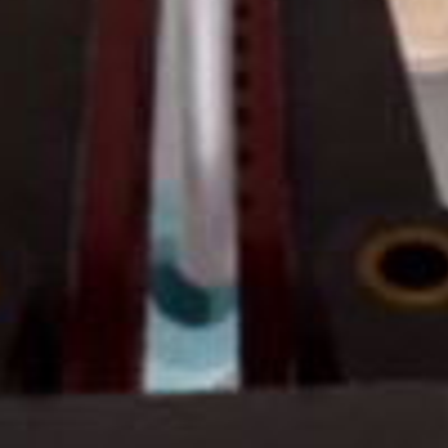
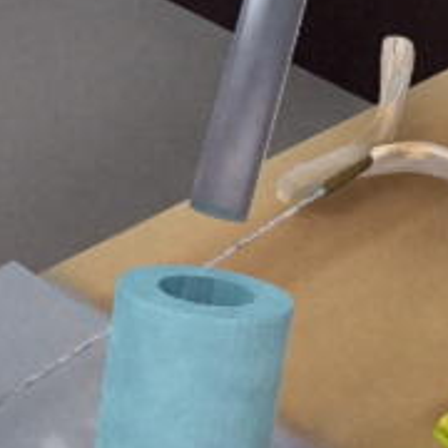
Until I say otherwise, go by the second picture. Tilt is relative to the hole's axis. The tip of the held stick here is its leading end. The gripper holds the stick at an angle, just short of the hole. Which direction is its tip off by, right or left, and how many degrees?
Left, 7 degrees

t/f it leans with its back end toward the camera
false
